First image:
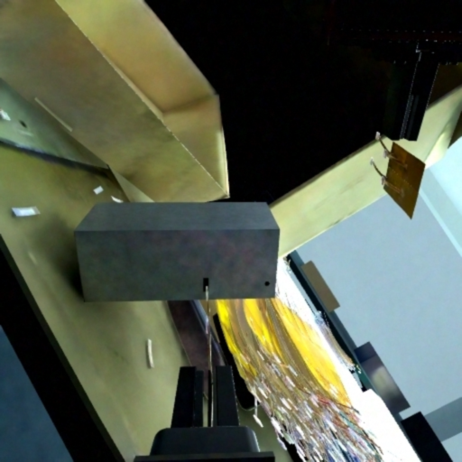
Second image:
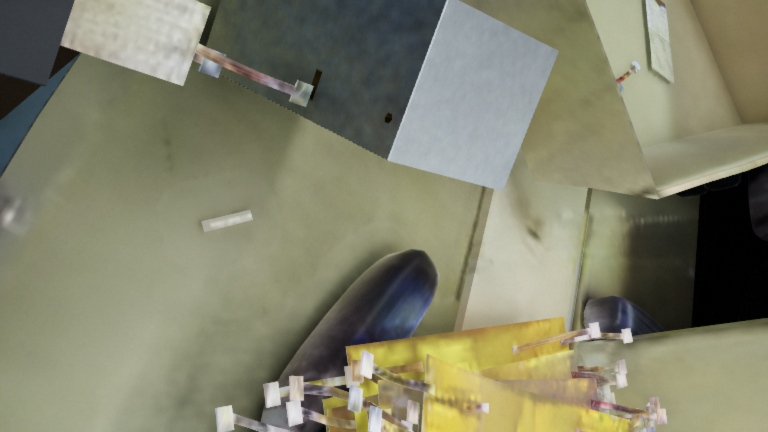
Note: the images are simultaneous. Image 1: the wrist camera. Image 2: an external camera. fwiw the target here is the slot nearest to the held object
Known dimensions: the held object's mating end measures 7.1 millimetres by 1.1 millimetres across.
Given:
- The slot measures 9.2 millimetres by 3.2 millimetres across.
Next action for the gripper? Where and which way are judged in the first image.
Swing the held object's rear end 3.3° to the far side, pivoting on its leading end. Shift the held object 3.9 mm to the near side. Then slide it straight in.
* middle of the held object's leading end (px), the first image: [206, 291]
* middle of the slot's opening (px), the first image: [206, 284]
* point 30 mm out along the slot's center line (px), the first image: [206, 312]
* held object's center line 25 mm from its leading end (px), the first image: [207, 312]
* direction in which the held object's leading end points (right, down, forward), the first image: [-0.07, -0.33, 0.94]
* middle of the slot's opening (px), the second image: [314, 85]
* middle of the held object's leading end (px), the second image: [309, 96]
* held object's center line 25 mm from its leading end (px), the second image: [244, 71]
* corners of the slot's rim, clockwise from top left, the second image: [316, 69], [322, 72], [312, 100], [307, 97]
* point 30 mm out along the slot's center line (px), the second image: [234, 58]
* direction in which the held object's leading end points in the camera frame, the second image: [0.69, 0.19, 0.69]
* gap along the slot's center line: 0.9 mm
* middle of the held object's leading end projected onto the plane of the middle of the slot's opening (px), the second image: [311, 97]
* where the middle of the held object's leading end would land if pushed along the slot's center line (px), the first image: [206, 290]
